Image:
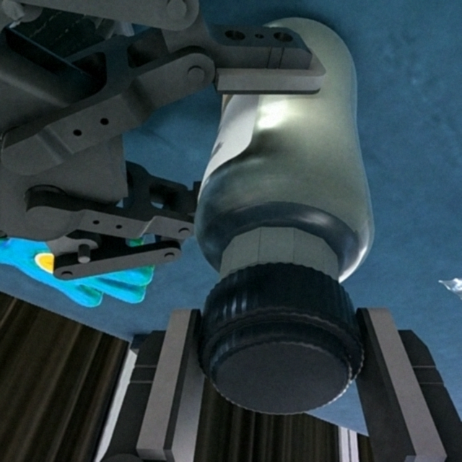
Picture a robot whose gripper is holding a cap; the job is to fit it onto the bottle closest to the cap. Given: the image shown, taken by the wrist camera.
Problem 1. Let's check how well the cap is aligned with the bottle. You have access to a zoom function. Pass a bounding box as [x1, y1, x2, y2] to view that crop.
[160, 150, 420, 410]
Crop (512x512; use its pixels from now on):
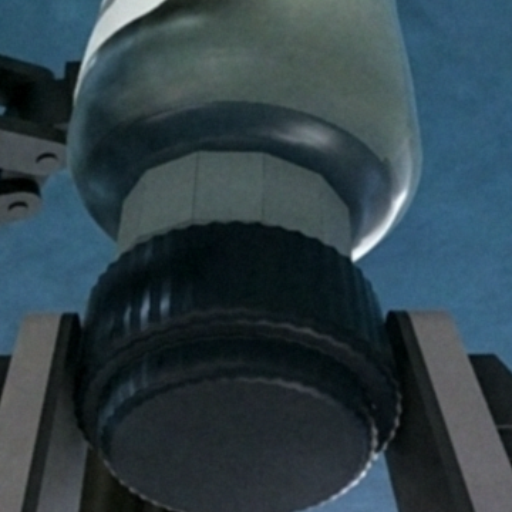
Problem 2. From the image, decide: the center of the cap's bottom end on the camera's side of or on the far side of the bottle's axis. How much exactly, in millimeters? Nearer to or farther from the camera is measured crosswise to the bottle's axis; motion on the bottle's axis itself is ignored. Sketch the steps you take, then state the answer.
Leading end at (229, 326), bottle at (231, 288)
Gap along the axis ≈ 7.2 mm
Pushed straight on, it lands at (231, 282)
Its miss has a component of 5.6 px towards the camera
Scale that way ≈ 3.48 px/mm
Offset = 5.6 / 3.48 = 1.6 mm
=> Camera's side, 1.6 mm
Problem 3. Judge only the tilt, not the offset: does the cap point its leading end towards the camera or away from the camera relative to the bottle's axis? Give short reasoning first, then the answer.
If it were straight, the cap would be seen about 62° from end-on
It's seen about 50° from end-on
Its rear end leans 62 - 50 = 12° towards the camera, so its leading end points away from the camera
=> Away
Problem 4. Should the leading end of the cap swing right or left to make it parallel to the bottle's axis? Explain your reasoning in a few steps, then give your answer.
Leading end at (229, 326)
20 mm back along its center line: (237, 455)
If it were straight, that would be at (222, 470)
The difference has a component of 13.9 px right
At about 8.19 px/mm, that's 13.9 / 8.19 = 1.7 mm
Its rear end leans asin(1.7 / 20) = 5° that way, so its leading end points left
=> Right
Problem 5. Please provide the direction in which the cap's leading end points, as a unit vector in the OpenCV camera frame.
[0.05, -0.61, 0.79]
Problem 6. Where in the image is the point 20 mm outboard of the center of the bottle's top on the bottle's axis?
(225, 418)
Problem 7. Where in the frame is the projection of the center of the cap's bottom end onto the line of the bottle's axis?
(229, 331)
